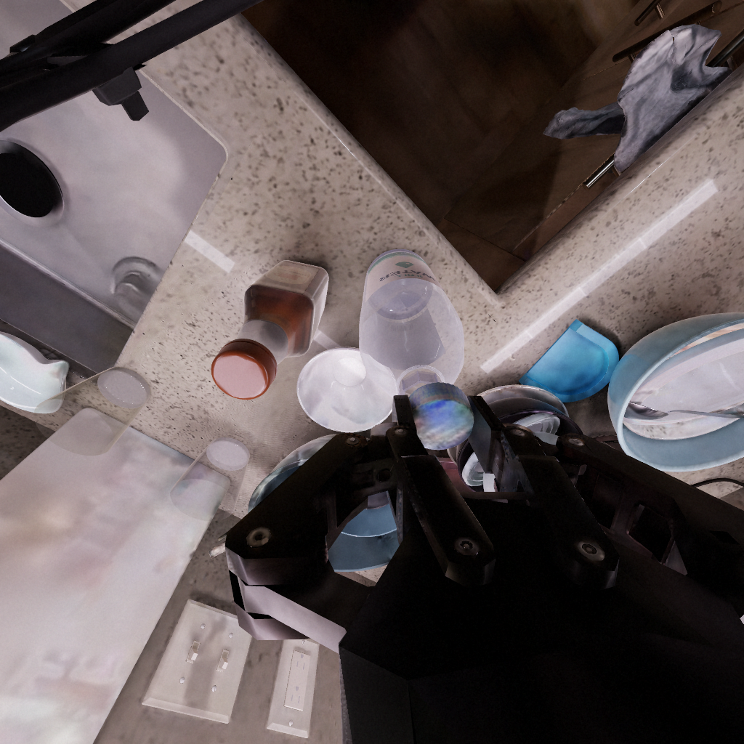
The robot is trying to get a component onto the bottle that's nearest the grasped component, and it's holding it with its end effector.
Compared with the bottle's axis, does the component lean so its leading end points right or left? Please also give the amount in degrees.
Right, 0.4 degrees

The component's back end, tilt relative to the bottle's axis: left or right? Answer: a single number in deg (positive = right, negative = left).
-0.4

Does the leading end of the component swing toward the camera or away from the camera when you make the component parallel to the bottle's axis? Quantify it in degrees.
Away, 1.0 degrees

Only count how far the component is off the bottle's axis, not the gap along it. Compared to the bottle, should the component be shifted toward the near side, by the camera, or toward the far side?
Toward the far side, 3.9 mm.

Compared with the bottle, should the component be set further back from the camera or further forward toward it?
Further back

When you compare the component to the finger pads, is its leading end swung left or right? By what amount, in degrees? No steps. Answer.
Right, 0.4 degrees
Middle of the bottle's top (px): [423, 400]
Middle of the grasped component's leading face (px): [436, 408]
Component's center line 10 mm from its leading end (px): [439, 420]
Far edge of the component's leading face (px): [441, 431]
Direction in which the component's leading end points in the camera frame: [0.01, -0.52, 0.85]
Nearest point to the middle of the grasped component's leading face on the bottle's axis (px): [427, 416]
